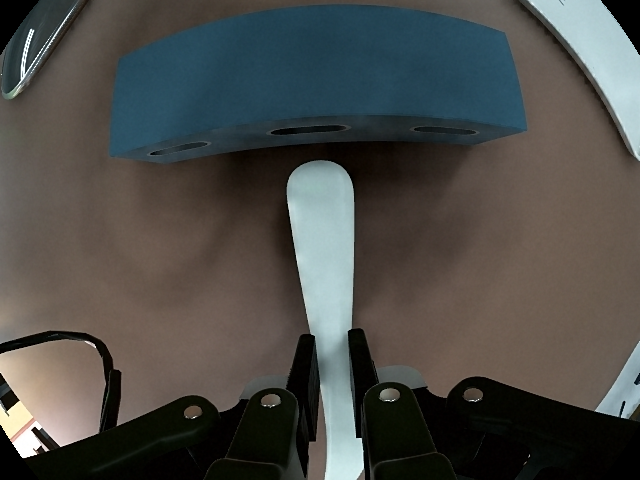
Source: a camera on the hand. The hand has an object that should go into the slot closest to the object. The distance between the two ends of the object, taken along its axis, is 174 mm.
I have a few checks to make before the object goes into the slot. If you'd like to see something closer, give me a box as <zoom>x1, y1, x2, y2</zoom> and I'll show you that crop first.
<zoom>160, 60, 470, 370</zoom>
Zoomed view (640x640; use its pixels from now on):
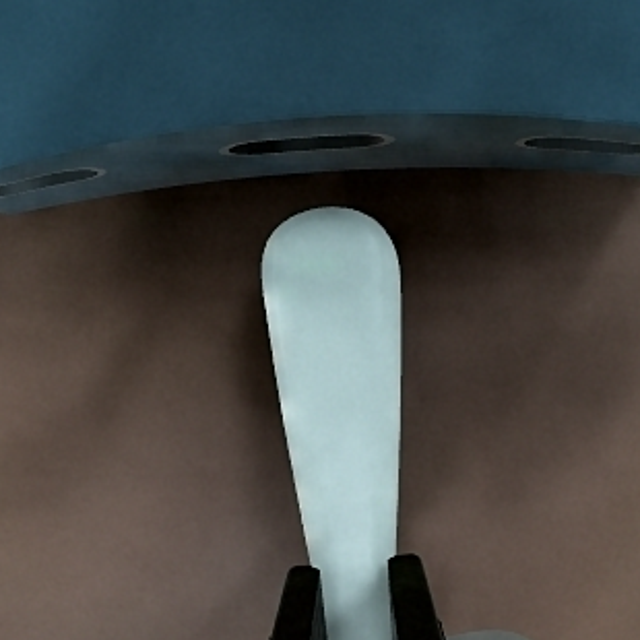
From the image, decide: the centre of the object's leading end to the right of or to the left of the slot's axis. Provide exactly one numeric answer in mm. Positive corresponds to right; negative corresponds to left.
3
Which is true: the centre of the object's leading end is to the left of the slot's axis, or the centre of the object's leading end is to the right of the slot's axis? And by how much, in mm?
3 mm right
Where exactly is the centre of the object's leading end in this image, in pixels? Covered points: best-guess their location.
(324, 208)
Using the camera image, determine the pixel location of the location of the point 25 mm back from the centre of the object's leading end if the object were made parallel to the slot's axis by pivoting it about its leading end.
(333, 346)
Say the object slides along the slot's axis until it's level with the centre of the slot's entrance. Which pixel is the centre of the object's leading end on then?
(321, 155)
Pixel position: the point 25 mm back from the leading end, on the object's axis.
(335, 347)
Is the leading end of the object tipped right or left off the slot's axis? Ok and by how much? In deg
1° left
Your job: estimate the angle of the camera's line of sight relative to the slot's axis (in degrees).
76
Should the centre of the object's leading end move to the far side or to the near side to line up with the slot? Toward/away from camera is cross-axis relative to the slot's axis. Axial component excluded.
Near side
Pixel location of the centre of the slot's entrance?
(306, 144)
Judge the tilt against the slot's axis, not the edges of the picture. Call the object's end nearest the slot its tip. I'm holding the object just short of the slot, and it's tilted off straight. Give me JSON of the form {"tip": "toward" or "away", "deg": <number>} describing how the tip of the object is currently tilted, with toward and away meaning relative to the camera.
{"tip": "away", "deg": 10}
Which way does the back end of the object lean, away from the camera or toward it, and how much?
Toward the camera, 10 degrees.
